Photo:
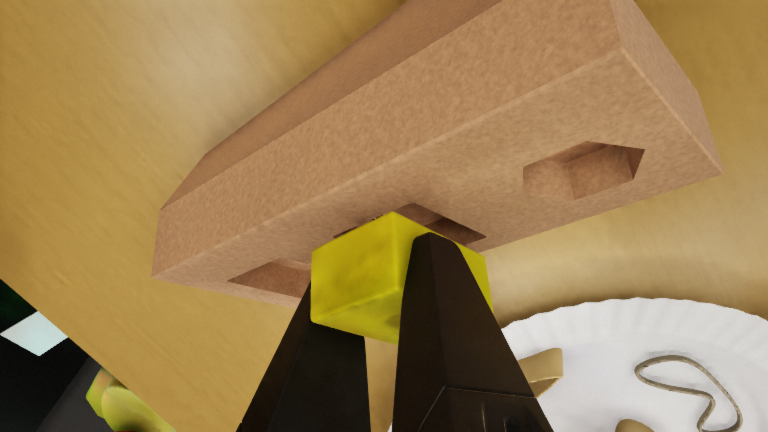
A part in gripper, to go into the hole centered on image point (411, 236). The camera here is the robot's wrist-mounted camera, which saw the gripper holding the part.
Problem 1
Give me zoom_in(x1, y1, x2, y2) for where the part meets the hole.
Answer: zoom_in(170, 30, 560, 420)
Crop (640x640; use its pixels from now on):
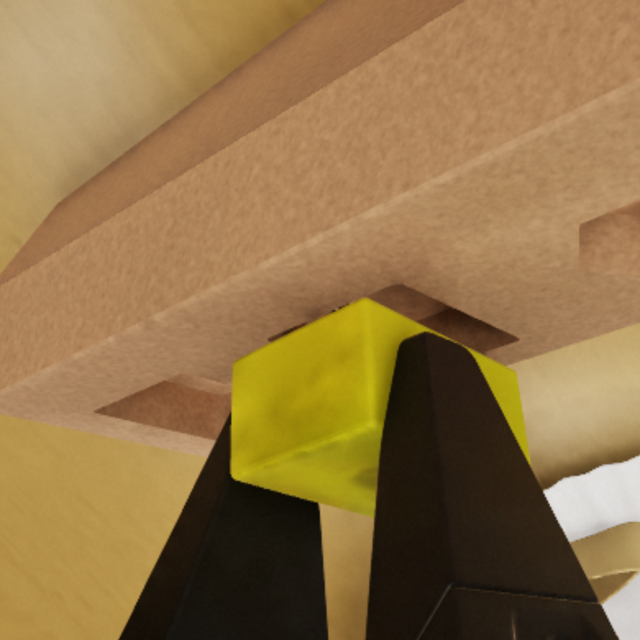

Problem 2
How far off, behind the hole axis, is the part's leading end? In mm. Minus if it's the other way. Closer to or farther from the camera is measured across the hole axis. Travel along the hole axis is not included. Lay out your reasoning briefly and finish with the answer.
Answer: Leading end at (375, 363), hole at (395, 339)
Gap along the axis ≈ 11.8 mm
Pushed straight in, it lands at (370, 288)
Its miss has a component of 51.8 px toward the viewer
Scale that way ≈ 2.52 px/mm
Offset = 51.8 / 2.52 = 20.6 mm
Answer: -20.6

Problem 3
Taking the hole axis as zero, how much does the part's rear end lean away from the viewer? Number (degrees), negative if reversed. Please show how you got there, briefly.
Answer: Leading end at (375, 363)
10 mm back along its center line: (376, 429)
If it were straight, that would be at (380, 431)
The difference has a component of 1.6 px toward the viewer
At about 2.08 px/mm, that's 1.6 / 2.08 = 0.8 mm
Its rear end leans asin(0.8 / 10) = 5° that way, so its leading end points away from the viewer
Answer: -5

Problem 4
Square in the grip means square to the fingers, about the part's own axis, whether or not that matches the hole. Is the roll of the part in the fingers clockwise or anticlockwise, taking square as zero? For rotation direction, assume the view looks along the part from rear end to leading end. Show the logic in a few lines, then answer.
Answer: Across its leading end, its midline runs from (311, 390) to (449, 333)
Square in the fingers, that would run from (307, 388) to (452, 334)
So it's rolled about 3° anticlockwise
Answer: Anticlockwise

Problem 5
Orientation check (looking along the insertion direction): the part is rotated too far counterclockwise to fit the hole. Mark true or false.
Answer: True

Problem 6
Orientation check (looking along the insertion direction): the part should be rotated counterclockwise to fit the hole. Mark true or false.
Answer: False
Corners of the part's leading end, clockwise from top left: (227, 358), (365, 291), (521, 368), (383, 418)
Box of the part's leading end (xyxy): [227, 291, 521, 418]
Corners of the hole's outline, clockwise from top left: (262, 339), (398, 282), (523, 339), (393, 383)
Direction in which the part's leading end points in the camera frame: [0.01, -0.88, 0.48]
